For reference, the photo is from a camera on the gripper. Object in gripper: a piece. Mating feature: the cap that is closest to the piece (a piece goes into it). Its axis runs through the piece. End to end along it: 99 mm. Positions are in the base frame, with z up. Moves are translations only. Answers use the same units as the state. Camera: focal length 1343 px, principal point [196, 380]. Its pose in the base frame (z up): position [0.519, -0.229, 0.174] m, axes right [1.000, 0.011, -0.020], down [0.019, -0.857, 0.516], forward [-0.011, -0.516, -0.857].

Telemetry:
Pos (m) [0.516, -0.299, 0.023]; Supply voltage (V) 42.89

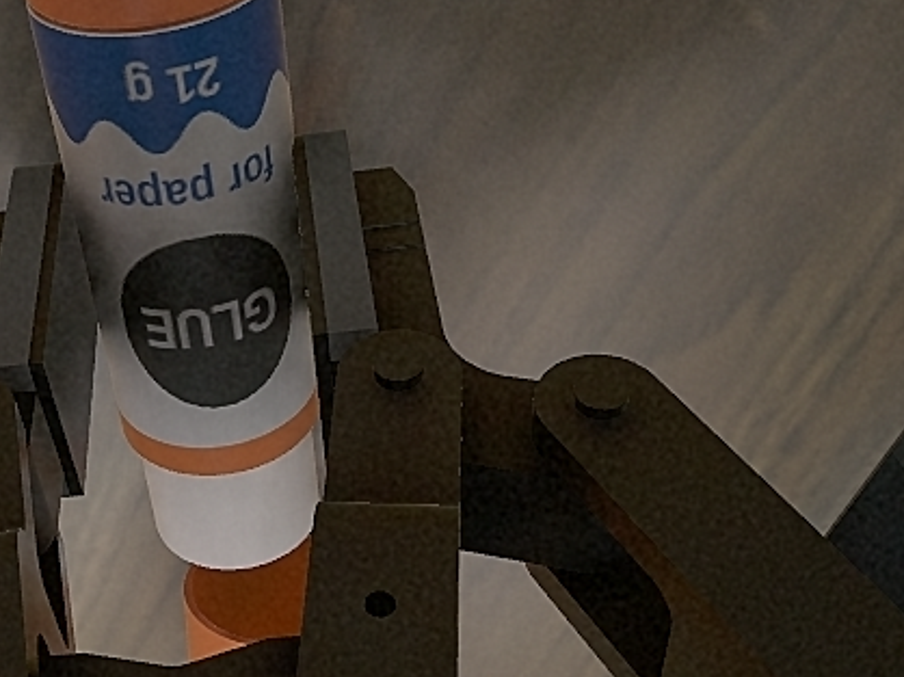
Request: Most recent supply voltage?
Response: 42.89 V
